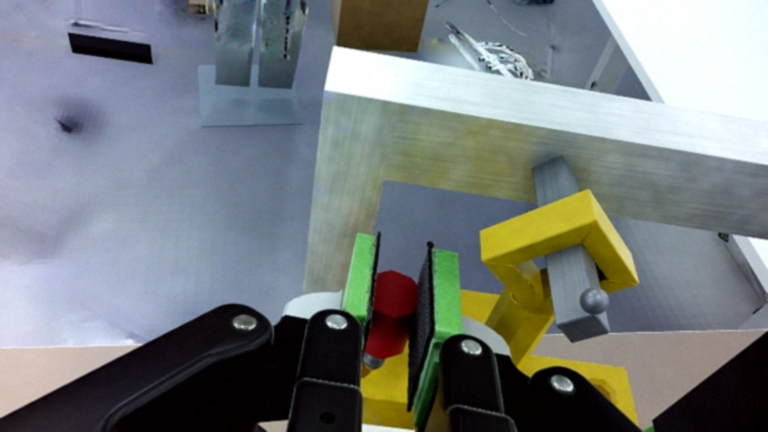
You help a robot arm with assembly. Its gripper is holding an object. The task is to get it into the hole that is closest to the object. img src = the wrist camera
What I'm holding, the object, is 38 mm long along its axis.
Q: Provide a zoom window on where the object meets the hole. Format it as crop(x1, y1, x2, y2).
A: crop(300, 302, 430, 432)
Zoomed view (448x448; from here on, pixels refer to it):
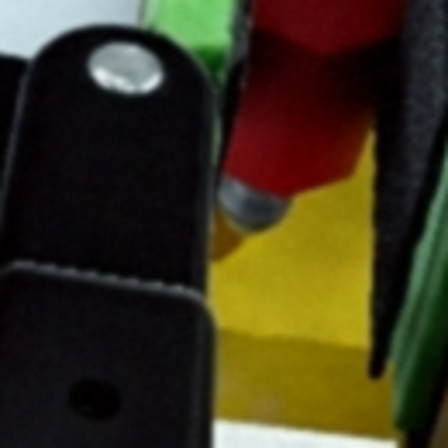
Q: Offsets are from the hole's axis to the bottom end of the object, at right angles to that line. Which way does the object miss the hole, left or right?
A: right
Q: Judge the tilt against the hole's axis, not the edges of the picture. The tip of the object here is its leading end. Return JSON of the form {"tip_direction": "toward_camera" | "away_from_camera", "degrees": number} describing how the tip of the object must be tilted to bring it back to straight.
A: {"tip_direction": "away_from_camera", "degrees": 4.4}
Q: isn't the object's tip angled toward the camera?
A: yes
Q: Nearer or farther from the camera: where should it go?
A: farther
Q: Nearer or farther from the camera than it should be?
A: nearer
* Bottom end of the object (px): [247, 219]
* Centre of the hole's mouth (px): [206, 210]
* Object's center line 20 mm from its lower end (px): [283, 96]
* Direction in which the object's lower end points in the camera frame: [-0.17, 0.71, 0.69]
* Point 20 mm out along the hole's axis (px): [235, 106]
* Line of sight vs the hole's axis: 28.1°
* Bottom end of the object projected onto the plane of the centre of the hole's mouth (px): [234, 259]
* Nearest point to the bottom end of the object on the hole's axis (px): [217, 169]
